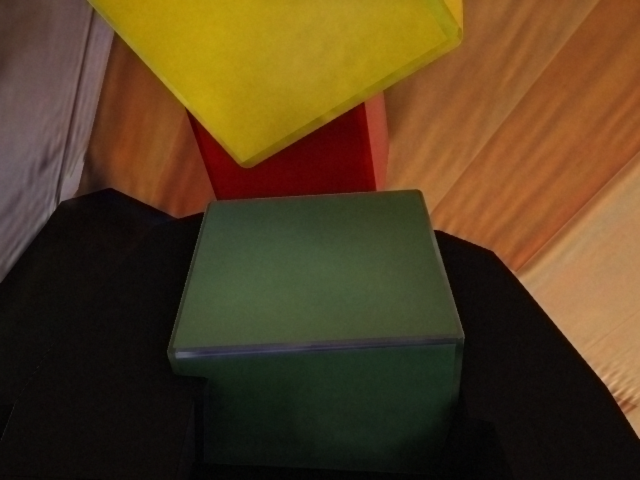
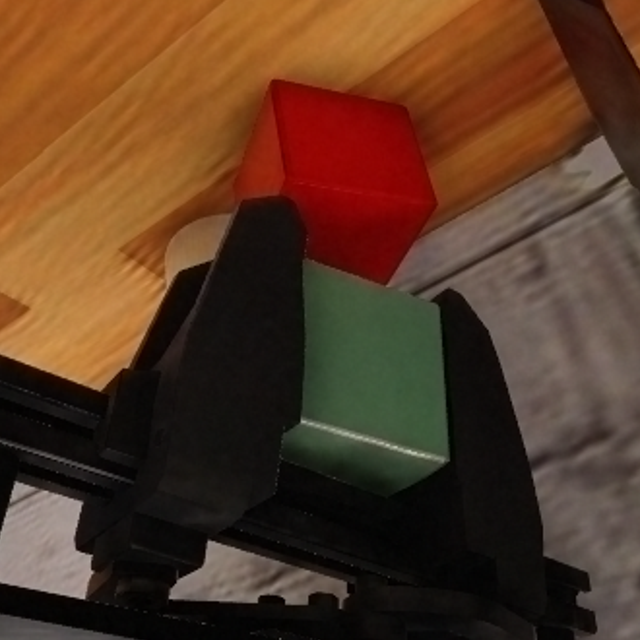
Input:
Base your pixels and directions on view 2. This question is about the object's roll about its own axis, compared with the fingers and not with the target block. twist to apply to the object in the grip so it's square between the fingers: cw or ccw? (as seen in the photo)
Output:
cw
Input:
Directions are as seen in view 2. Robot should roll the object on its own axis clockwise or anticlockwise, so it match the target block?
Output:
anticlockwise
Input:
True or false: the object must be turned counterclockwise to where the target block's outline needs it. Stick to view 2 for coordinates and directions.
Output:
True
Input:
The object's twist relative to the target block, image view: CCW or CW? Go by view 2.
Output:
CW
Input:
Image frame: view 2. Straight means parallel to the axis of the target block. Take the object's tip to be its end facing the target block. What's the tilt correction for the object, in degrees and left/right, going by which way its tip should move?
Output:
10.2° left
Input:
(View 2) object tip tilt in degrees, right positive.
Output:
10.2
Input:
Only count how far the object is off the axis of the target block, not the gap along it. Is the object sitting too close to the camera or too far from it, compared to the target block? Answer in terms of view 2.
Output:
Too close
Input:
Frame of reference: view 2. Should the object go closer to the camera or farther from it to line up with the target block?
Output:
Farther
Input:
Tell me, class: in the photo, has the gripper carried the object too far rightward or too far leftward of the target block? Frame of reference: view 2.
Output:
It has carried it too far leftward.
